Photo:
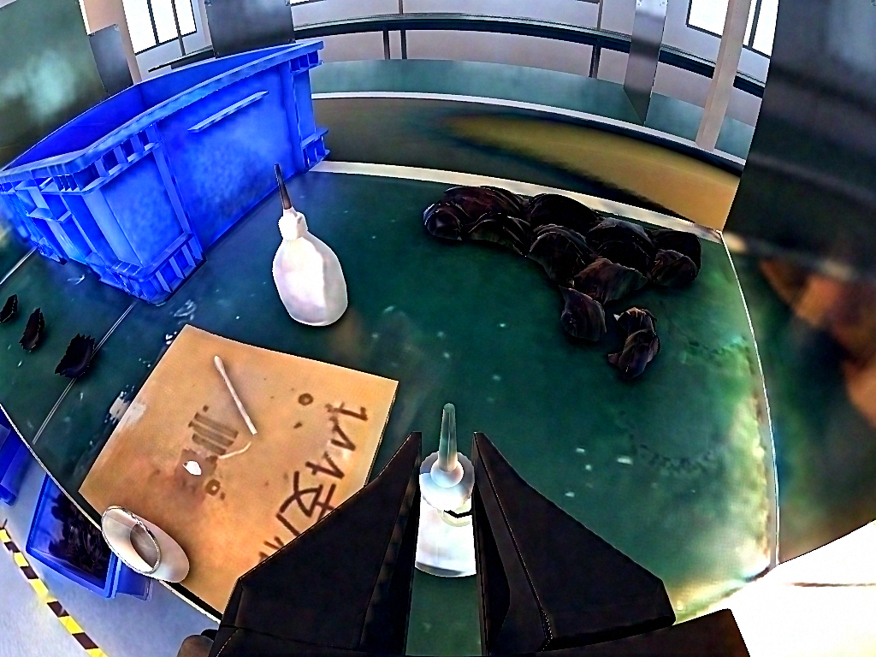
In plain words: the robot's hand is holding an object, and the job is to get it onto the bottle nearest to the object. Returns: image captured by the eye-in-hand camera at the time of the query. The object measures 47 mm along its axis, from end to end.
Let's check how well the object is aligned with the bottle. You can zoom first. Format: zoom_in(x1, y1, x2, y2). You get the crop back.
zoom_in(390, 410, 540, 560)
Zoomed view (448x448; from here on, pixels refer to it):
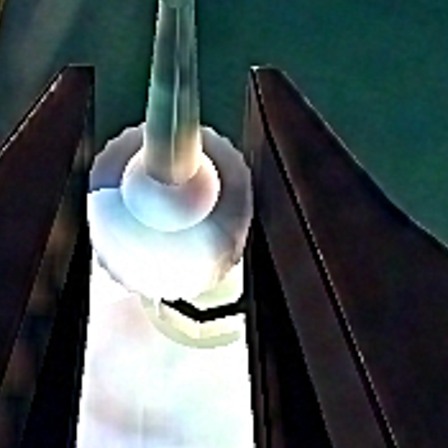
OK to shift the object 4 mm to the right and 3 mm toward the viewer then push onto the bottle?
Yes. It's already straight, so go ahead.
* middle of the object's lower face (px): [168, 227]
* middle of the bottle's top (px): [208, 266]
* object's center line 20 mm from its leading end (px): [171, 150]
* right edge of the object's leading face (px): [249, 231]
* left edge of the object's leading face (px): [88, 221]
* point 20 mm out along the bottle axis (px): [216, 205]
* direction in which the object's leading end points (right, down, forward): [0.01, 0.68, 0.73]
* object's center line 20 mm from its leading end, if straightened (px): [169, 156]
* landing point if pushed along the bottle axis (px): [168, 236]
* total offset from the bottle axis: 5 mm
